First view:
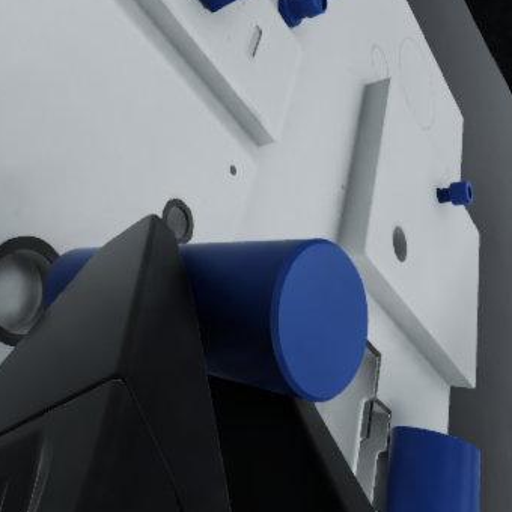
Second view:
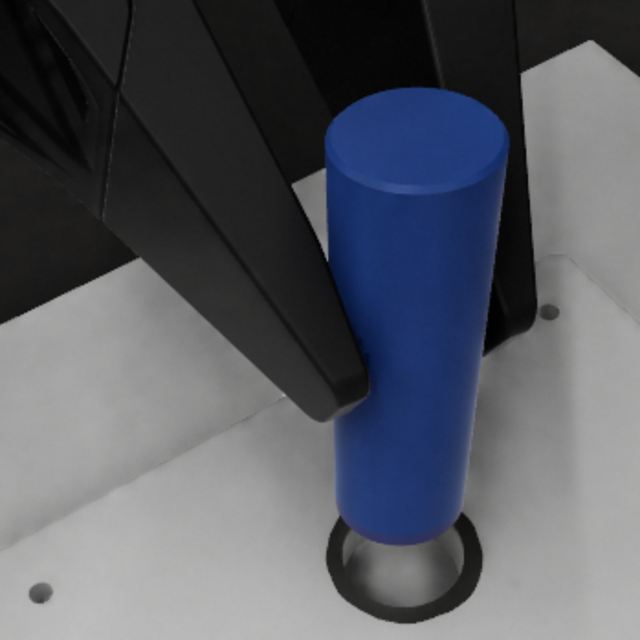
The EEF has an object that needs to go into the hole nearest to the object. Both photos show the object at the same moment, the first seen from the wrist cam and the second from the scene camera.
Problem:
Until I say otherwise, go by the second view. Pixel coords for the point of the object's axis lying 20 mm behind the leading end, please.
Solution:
(405, 380)
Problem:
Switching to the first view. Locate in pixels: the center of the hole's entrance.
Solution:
(26, 291)
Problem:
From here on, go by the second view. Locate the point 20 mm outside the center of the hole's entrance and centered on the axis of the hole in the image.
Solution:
(408, 473)
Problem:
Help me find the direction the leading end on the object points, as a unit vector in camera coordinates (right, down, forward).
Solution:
[0.03, 0.58, 0.82]
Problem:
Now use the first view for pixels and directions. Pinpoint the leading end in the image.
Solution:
(82, 292)
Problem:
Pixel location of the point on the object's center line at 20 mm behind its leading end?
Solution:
(148, 299)
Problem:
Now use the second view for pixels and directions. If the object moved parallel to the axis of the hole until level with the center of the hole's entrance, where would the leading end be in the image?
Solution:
(395, 562)
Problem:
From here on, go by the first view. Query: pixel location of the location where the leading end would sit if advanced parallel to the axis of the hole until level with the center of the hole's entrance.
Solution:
(34, 292)
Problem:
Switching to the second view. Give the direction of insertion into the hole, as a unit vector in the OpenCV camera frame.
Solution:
[0.04, 0.47, 0.88]
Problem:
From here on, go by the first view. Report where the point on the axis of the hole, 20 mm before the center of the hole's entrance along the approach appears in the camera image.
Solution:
(84, 290)
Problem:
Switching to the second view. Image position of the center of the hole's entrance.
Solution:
(403, 553)
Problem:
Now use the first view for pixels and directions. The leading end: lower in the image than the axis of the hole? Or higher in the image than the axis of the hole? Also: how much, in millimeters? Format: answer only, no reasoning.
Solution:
0.3 mm lower
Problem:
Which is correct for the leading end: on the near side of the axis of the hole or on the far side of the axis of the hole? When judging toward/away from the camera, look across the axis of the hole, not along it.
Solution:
Far side
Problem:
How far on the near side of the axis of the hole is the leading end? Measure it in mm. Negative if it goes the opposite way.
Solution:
-1.8
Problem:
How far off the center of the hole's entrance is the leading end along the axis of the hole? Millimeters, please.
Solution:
16.8 mm
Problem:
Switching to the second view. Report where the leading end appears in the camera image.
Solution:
(399, 497)
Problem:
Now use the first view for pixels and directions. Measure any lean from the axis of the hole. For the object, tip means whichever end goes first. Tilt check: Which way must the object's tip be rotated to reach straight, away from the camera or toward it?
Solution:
The tip must be rotated 6.6° toward the camera.
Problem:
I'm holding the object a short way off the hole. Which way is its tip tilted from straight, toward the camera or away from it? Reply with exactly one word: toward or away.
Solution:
away
